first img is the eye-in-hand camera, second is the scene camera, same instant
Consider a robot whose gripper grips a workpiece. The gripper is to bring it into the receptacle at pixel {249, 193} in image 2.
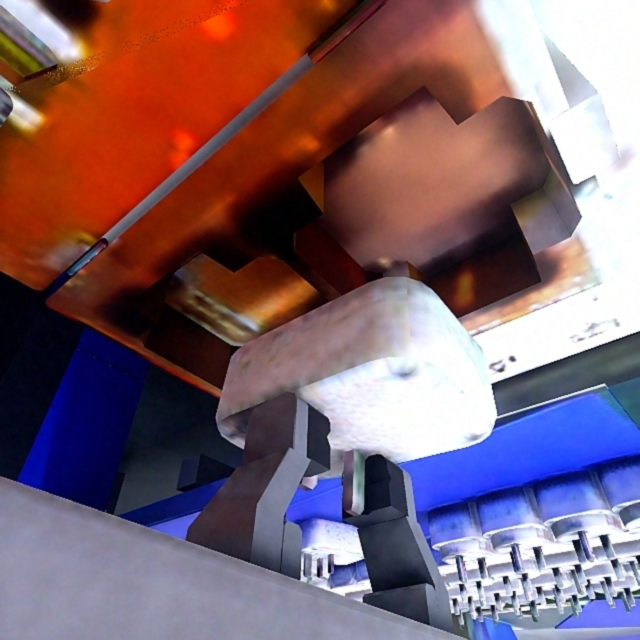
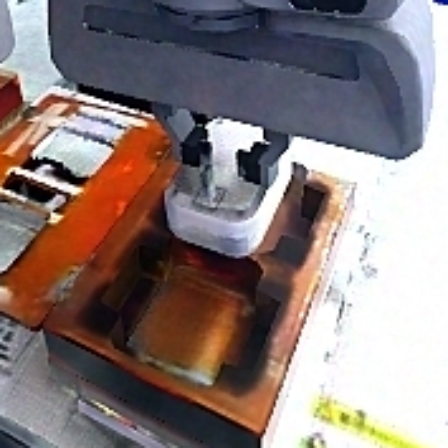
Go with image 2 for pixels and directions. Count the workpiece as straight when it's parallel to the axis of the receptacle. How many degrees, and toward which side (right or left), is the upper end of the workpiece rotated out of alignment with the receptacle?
4° to the left

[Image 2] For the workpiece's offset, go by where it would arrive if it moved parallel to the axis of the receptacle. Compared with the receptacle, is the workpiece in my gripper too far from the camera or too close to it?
It's too close to the camera.

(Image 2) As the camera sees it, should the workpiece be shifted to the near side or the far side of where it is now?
the far side

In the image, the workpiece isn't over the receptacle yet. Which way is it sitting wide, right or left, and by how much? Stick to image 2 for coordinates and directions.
Left, 10.5 mm

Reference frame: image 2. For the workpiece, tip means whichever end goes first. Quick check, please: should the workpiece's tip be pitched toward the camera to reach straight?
Yes

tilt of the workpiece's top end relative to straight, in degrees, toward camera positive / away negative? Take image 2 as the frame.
+2°

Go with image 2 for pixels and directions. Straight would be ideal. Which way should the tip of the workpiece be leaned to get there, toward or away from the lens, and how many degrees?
Toward the lens, 2°
